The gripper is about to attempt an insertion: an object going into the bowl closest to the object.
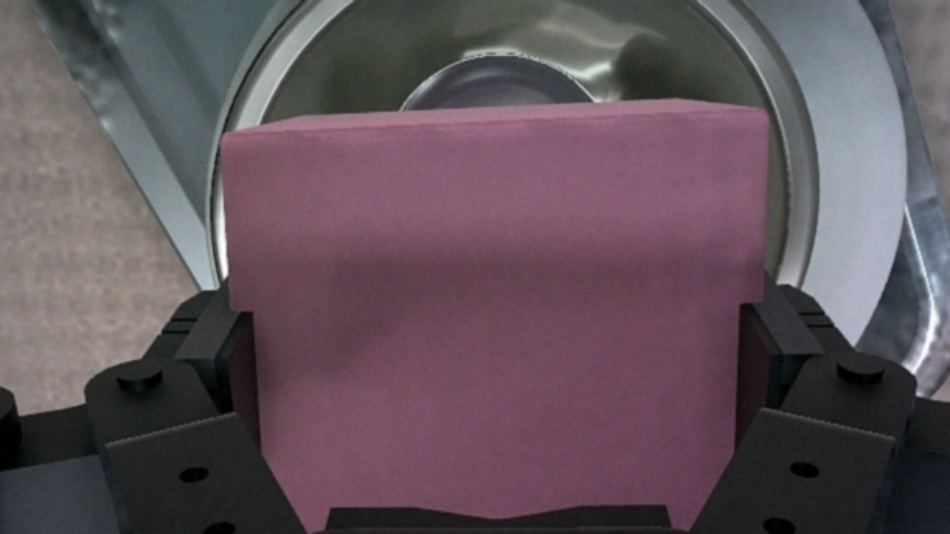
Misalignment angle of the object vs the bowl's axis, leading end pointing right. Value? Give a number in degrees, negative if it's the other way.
2
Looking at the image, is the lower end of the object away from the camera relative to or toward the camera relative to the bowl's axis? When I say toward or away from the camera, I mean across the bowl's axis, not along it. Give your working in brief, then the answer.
Leading end at (492,295), bowl at (522,232)
Gap along the axis ≈ 35.1 mm
Pushed straight in, it lands at (477,233)
Its miss has a component of 12.2 px toward the camera
Scale that way ≈ 4.22 px/mm
Offset = 12.2 / 4.22 = 2.9 mm
=> toward
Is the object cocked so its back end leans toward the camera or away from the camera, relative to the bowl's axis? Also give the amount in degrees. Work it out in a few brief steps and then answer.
If it were straight, the object would be seen about 24° from end-on
It's seen about 12° from end-on
Its back end leans 24 - 12 = 12° toward the camera, so its leading end points away from the camera
=> 12° toward
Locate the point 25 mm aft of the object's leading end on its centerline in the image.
(493,327)
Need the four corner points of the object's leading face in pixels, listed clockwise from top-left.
(291,107), (684,98), (678,468), (314,477)
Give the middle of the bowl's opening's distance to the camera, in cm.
22.3 cm
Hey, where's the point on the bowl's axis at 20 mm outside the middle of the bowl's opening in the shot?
(534,265)
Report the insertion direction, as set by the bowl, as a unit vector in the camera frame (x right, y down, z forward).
[-0.09, -0.37, 0.92]
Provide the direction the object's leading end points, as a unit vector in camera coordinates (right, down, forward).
[0.00, -0.20, 0.98]
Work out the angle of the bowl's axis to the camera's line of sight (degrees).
21
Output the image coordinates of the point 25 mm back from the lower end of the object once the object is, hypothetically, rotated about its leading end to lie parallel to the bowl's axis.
(505,353)
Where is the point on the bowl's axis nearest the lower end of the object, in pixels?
(544,294)
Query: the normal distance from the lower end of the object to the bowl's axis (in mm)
10.0
